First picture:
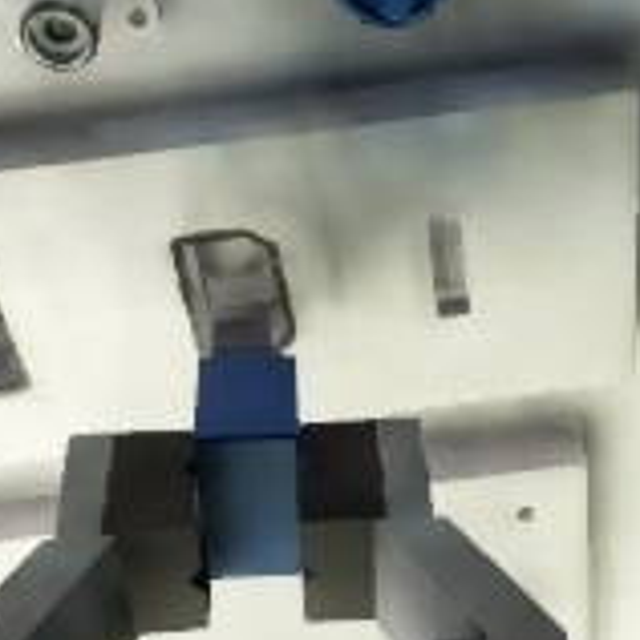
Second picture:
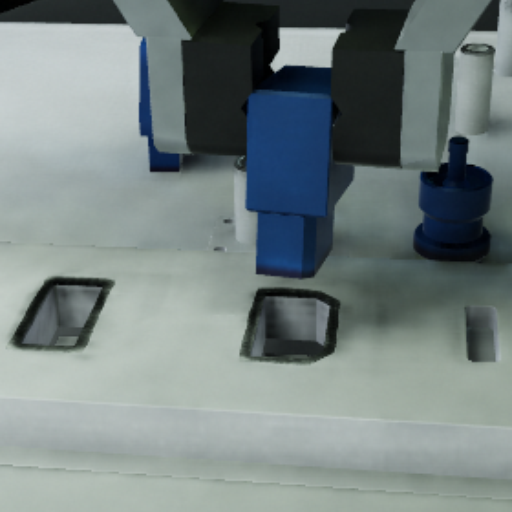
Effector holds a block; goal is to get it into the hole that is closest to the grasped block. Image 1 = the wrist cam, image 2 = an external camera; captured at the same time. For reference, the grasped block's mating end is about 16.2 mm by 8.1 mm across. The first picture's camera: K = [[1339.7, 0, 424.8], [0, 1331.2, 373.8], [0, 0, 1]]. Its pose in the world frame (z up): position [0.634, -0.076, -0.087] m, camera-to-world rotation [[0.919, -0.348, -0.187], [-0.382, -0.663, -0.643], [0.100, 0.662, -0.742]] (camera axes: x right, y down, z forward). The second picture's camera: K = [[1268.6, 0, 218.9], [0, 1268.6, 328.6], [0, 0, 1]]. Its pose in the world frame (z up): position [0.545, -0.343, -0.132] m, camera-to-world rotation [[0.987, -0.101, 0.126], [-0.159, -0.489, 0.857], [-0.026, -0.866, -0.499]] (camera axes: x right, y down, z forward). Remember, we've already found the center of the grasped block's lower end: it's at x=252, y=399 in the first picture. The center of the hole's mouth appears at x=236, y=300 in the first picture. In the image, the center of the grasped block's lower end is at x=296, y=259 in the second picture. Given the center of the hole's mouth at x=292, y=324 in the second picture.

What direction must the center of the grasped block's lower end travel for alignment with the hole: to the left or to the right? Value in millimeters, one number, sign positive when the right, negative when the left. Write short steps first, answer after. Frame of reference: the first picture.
Leading end at x=252, y=399, hole at x=236, y=300
Gap along the axis ≈ 14.1 mm
Pushed straight in, it lands at x=251, y=330
Its miss has a component of 14.9 px to the right
Scale that way ≈ 7.42 px/mm
Offset = 14.9 / 7.42 = 2.0 mm
Answer: -2.0
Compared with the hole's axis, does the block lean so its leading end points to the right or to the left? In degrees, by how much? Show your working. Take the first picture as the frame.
Leading end at x=252, y=399
20 mm back along its center line: x=251, y=494
If it were straight, that would be at x=252, y=512
The difference has a component of 1.2 px to the left
At about 8.56 px/mm, that's 1.2 / 8.56 = 0.1 mm
Its back end leans asin(0.1 / 20) = 0° that way
Answer: 0 deg
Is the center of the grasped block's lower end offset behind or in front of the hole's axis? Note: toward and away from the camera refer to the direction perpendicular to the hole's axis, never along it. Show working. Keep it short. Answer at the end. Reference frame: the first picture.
The first picture: leading end at x=252, y=399, hole at x=236, y=300
The second picture: leading end at x=296, y=259, hole at x=292, y=324
Let g be the gap along the axis, d the offset away from the first picture's camera, and s the offset to the right in the first picture
s ≈ 2.0 mm
In the first picture it looks 12.8 mm out along the axis: 0.62 g + 0.78 d - 0.01 s = 12.8
In the second picture it looks 9.4 mm out along the axis: 0.87 g - 0.48 d - 0.13 s = 9.4
Solving: g = 14.0 mm, d = 5.3 mm
Answer: Behind
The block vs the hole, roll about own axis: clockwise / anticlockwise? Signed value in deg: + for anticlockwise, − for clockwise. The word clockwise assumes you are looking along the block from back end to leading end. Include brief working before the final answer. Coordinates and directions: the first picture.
Across its leading end, its midline runs from x=220, y=400 to x=283, y=397
Matched to the hole, that would run from x=221, y=403 to x=283, y=394
So it's rolled about 7° clockwise
Answer: -7
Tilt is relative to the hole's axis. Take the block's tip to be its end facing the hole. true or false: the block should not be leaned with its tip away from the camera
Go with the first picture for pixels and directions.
true
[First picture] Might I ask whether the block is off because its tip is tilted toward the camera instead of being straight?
No
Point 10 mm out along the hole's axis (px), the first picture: x=236, y=348
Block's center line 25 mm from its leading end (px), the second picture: x=303, y=88
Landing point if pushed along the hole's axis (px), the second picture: x=295, y=342
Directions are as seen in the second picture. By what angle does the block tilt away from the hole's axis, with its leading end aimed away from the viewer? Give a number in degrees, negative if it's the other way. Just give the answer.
-8
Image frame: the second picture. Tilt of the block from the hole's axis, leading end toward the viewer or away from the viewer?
Toward
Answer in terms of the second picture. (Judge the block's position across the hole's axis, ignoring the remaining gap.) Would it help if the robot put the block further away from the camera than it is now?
Yes
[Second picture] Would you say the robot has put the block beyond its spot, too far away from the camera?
No
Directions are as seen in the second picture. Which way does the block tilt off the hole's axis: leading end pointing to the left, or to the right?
Left
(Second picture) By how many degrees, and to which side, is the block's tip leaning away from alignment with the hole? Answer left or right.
2 degrees, left
